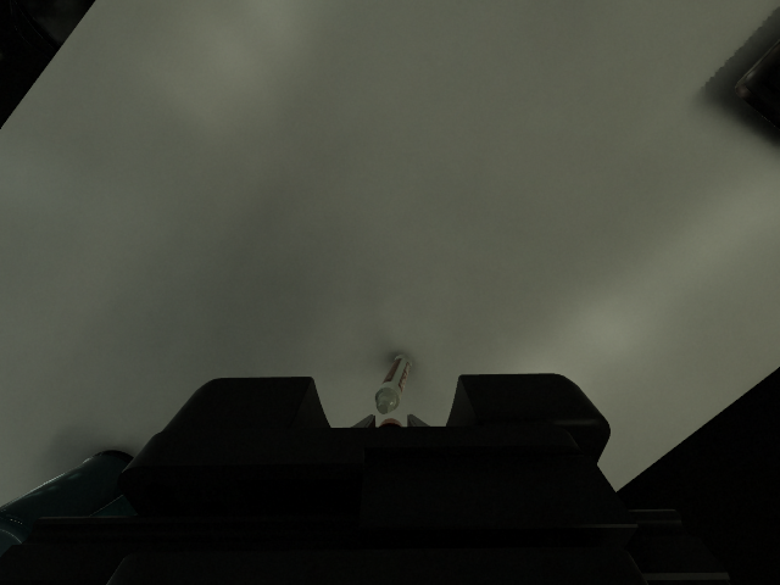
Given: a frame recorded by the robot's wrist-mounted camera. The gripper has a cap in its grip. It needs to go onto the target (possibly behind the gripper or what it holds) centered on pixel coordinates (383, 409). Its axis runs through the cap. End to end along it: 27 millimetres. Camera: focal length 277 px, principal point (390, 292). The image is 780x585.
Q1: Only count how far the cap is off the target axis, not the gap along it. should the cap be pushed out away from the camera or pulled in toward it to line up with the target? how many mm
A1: pulled in toward the camera, 1.9 mm
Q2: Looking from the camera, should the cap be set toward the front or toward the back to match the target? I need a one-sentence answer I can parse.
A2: It should be set toward the front.
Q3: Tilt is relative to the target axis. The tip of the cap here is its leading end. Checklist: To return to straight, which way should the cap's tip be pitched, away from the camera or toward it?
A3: The tip should be pitched 14° toward the camera.
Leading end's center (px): (391, 432)
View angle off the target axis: 25 degrees
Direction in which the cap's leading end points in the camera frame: [0.07, 0.21, 0.98]
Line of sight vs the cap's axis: 15 degrees
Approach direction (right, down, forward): [0.13, -0.02, 0.99]
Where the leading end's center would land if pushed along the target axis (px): (395, 416)
